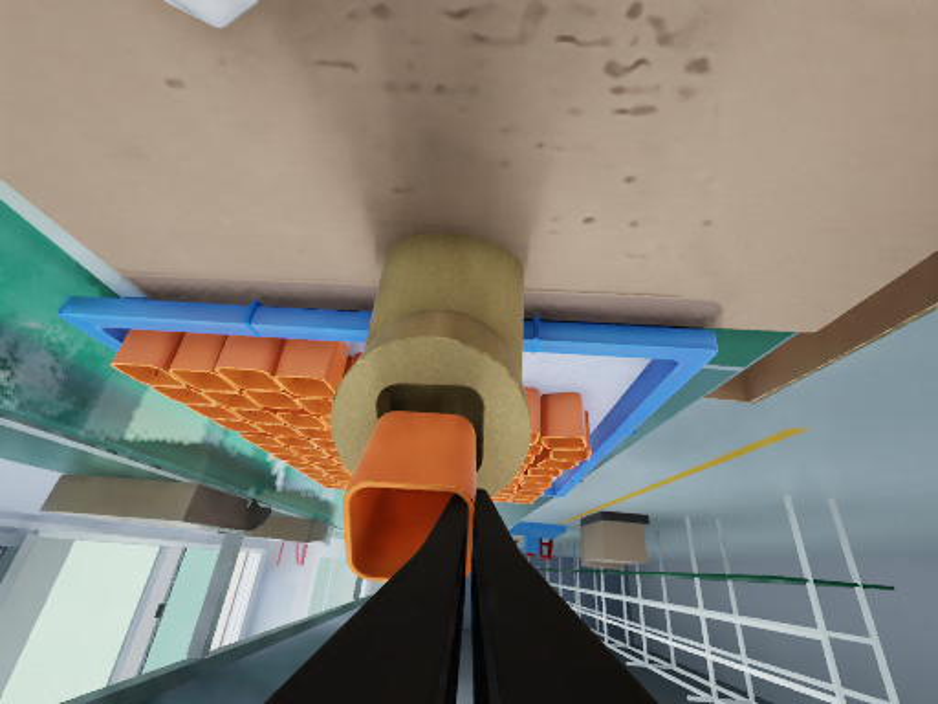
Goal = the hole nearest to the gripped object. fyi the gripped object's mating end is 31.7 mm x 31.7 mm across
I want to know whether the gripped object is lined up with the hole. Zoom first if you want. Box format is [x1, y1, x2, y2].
[290, 310, 530, 550]
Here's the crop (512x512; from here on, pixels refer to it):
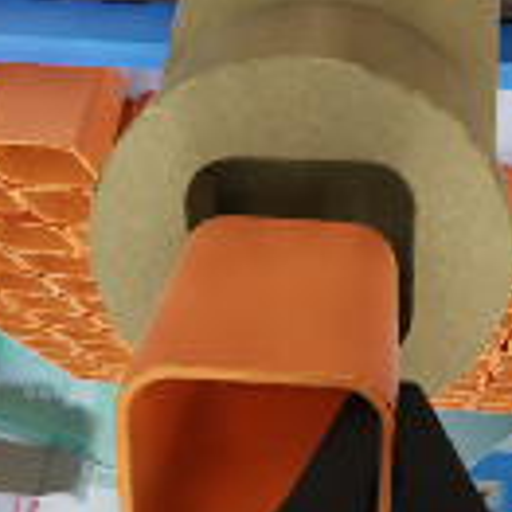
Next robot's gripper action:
Twist the gripped object 2° counterclockwise, as seen from its rear end. Shift the gripped object 5 mm towards the camera. Then guide it straight in.
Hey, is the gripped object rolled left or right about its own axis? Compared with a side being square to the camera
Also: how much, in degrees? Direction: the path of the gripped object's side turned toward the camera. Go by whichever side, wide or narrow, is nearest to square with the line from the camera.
Left, 8°
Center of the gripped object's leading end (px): (290, 305)
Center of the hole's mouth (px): (301, 262)
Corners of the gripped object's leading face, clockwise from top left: (185, 209), (398, 221), (385, 394), (190, 382)
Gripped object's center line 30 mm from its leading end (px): (261, 451)
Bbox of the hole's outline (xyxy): [181, 155, 418, 360]
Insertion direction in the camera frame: [0.02, -0.34, 0.94]
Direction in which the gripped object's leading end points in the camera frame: [0.02, -0.36, 0.93]
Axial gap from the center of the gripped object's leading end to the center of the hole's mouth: 4 mm
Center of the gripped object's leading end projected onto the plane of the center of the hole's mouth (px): (293, 290)
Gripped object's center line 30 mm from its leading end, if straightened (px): (259, 448)
